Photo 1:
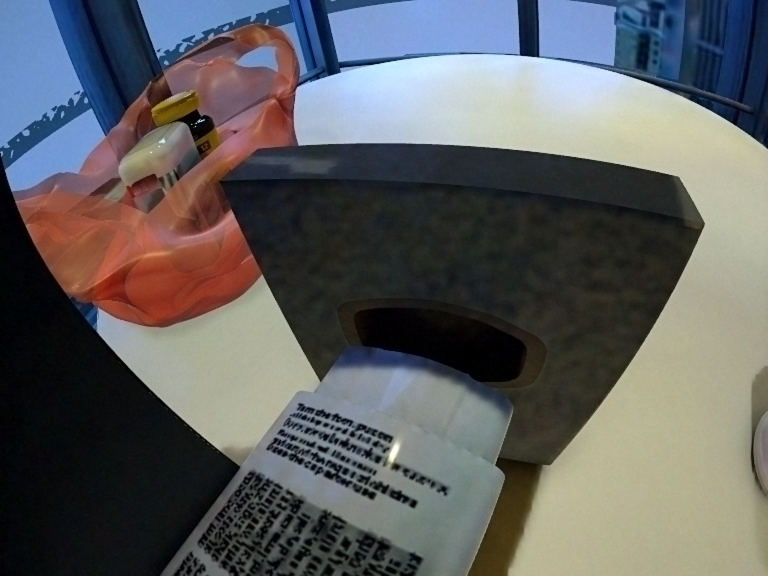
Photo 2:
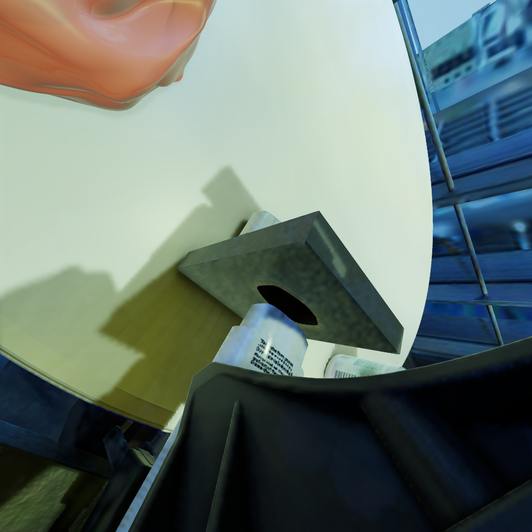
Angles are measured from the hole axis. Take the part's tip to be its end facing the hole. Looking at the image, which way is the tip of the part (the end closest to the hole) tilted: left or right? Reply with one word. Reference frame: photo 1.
right
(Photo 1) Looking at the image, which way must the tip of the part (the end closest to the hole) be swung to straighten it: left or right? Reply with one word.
left
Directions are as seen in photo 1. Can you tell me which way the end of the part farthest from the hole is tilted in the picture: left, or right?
Left
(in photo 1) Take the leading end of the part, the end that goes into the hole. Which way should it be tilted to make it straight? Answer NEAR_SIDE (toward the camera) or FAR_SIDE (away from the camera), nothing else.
NEAR_SIDE
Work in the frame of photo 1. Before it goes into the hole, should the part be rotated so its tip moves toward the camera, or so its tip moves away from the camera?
It should be rotated so its tip moves toward the camera.
